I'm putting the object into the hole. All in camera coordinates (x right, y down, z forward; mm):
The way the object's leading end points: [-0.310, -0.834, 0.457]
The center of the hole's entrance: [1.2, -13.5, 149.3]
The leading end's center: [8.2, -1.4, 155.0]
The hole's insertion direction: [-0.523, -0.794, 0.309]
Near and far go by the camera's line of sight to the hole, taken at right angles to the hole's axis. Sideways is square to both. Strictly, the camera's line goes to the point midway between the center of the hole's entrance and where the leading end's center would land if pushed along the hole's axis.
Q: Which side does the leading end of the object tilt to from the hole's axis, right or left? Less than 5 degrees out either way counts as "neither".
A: right
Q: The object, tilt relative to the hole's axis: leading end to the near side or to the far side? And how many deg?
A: far side, 10.4 degrees
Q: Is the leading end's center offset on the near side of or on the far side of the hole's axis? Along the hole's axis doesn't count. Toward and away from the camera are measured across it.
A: far side
